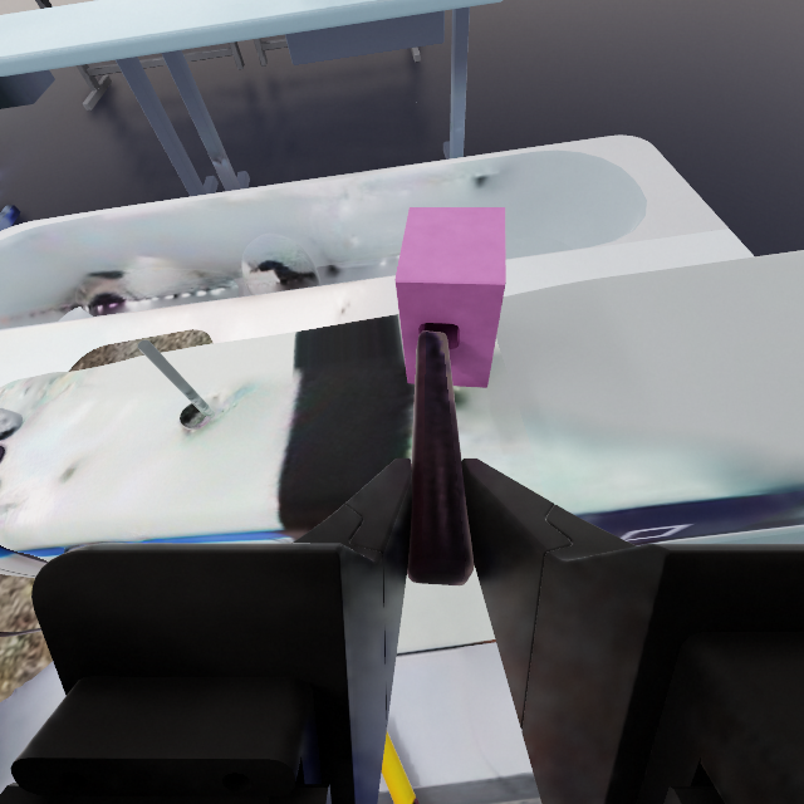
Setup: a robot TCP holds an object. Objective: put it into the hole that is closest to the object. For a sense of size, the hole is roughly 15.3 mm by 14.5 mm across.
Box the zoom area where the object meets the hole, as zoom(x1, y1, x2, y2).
zoom(360, 260, 540, 440)
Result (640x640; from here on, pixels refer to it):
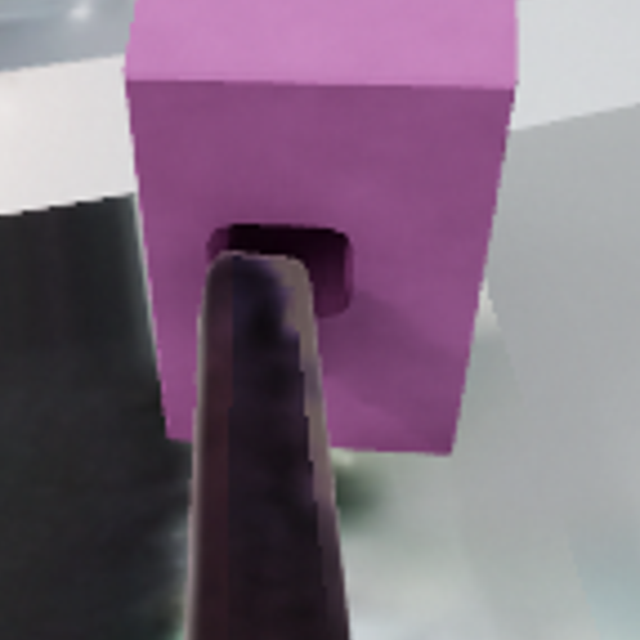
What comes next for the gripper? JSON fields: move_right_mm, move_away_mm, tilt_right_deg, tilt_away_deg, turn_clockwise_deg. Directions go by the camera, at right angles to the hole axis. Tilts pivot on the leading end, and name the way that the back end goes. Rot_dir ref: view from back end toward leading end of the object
{"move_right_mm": 2.7, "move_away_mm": -0.4, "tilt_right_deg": -6, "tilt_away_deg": 11, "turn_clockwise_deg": -9}
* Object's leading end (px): (253, 287)
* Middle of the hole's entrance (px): (280, 272)
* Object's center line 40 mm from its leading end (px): (262, 576)
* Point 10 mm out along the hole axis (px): (272, 346)
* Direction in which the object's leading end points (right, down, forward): [0.03, -0.73, 0.68]
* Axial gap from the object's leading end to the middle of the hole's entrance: 2.1 mm
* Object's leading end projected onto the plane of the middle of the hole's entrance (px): (254, 272)
